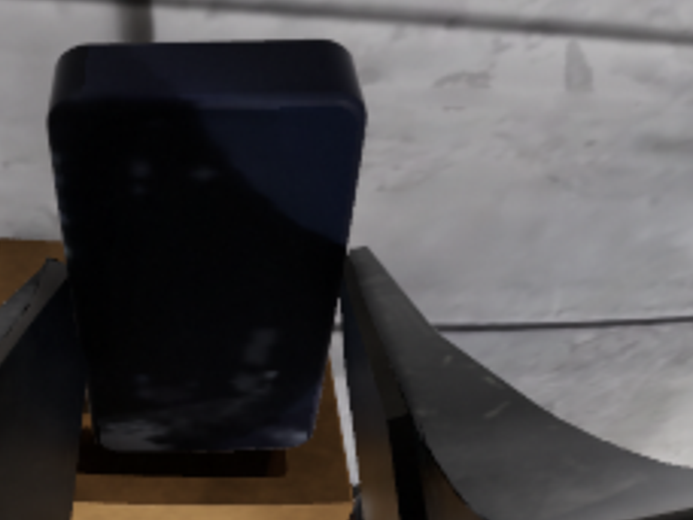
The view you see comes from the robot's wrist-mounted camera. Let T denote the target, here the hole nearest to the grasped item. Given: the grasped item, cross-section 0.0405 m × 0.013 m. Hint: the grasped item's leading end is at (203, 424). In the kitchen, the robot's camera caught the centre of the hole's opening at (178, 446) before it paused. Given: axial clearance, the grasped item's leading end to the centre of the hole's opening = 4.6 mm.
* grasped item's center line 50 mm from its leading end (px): (205, 257)
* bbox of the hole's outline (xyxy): [68, 413, 288, 476]
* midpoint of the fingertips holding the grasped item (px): (201, 252)
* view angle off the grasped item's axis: 30°
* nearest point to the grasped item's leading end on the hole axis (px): (180, 434)
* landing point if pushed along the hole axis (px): (200, 437)
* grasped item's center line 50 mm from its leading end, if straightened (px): (235, 246)
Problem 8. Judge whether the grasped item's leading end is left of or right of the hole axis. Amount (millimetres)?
right, 3.9 mm
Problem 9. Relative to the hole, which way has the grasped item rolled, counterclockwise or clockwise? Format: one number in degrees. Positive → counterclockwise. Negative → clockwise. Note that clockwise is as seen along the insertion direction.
-1
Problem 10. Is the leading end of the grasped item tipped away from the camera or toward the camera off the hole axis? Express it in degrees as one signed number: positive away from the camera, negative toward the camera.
+4
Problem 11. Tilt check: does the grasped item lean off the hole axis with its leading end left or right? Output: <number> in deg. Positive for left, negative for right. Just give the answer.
-5
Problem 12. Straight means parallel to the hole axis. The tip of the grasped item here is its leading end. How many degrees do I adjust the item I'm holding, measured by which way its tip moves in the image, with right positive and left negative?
-5°
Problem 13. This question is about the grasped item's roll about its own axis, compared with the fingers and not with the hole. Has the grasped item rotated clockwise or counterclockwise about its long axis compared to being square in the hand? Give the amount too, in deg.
counterclockwise, 2°
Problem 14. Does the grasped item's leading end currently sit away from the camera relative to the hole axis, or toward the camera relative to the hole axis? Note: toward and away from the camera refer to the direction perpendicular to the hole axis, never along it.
away
